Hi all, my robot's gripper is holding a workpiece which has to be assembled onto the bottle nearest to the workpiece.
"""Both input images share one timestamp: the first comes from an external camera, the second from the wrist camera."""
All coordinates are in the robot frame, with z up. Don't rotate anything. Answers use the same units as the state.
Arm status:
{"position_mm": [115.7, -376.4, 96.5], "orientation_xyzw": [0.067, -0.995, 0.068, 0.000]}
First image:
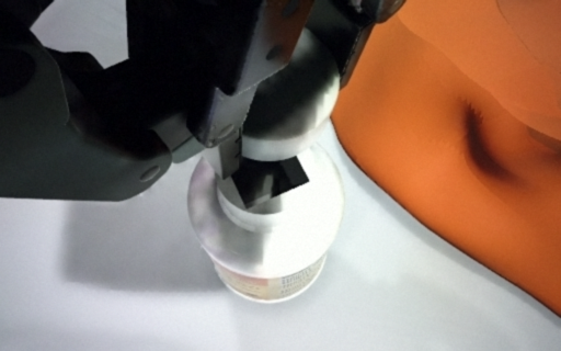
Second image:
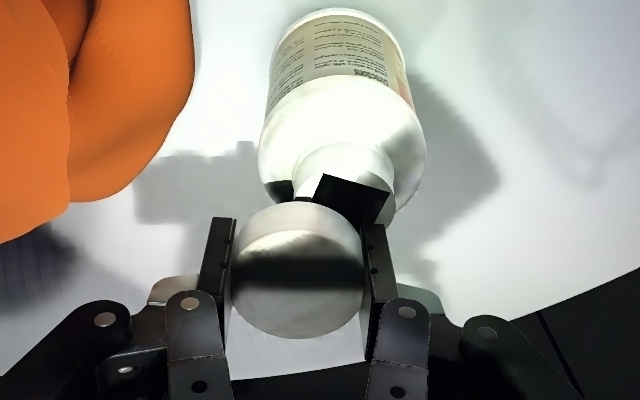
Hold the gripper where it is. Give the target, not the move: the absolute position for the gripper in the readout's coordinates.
[115.7, -376.4, 96.5]
